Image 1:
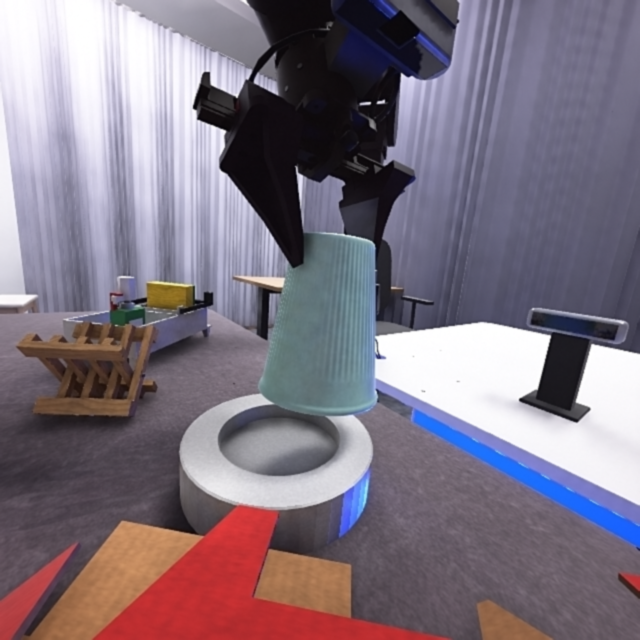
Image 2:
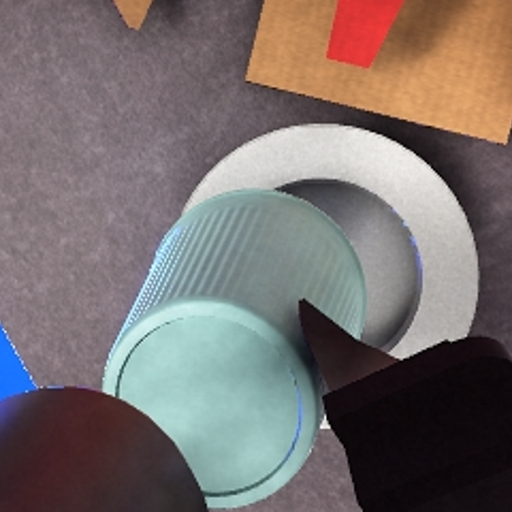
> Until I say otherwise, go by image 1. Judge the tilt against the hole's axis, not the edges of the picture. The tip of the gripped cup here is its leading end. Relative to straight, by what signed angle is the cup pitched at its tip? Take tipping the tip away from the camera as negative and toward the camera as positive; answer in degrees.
+4°
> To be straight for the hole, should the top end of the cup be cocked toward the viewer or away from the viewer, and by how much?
Toward the viewer, 4°
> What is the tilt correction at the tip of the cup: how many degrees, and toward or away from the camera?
4° away from the camera
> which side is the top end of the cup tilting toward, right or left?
right
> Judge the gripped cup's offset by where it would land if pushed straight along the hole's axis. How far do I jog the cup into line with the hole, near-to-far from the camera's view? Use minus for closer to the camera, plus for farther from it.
-4.3 mm
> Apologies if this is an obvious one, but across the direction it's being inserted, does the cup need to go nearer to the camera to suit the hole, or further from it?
nearer
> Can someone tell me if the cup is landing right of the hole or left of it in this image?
It's landing right of it.
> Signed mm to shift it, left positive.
24.6 mm
